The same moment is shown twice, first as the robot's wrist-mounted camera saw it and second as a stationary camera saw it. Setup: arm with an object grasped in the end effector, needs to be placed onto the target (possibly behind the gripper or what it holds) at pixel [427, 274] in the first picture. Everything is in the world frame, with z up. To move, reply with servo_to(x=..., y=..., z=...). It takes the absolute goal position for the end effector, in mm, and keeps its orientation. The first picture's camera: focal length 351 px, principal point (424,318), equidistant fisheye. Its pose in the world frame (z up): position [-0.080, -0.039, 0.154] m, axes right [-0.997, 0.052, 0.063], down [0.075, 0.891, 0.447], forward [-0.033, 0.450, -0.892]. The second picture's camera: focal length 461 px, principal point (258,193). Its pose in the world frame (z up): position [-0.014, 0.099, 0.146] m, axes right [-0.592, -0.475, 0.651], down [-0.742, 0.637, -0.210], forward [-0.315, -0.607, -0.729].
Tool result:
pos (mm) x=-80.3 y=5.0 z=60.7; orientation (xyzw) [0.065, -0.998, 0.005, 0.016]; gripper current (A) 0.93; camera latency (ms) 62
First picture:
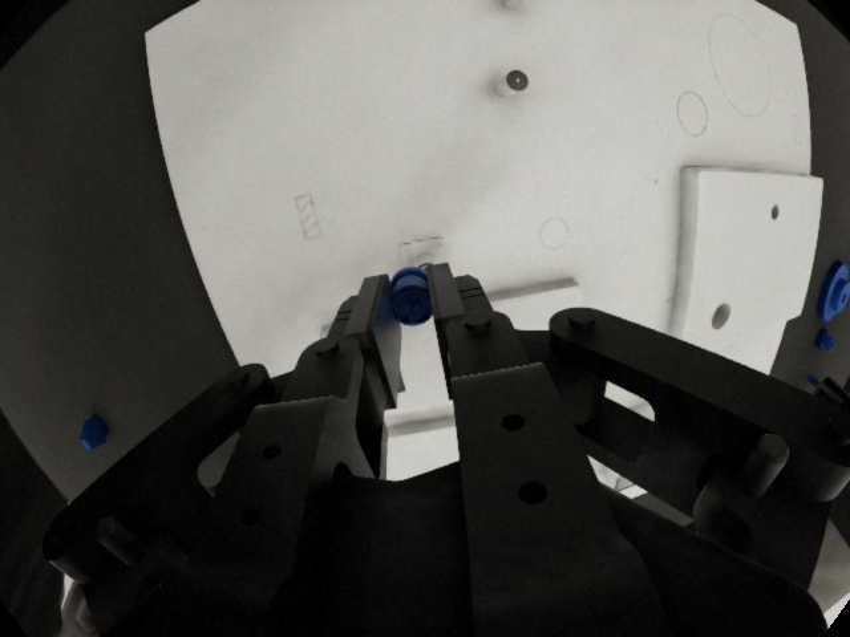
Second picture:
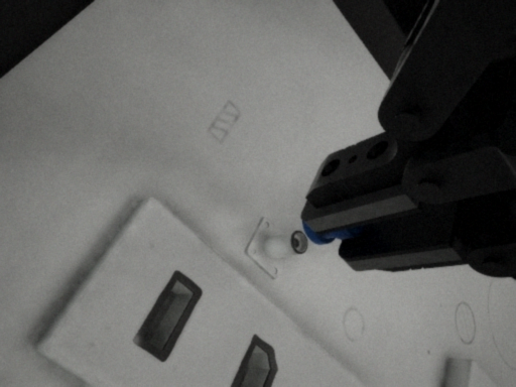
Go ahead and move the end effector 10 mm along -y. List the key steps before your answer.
Now at x=-80.3 y=5.0 z=60.7
Move by x=0.0 y=-10.0 z=0.0
x: -80.3 + 0.0 = -80.3
y: 5.0 - 10.0 = -5.0
z: 60.7 + 0.0 = 60.7
=> servo_to(x=-80.3, y=-5.0, z=60.7)
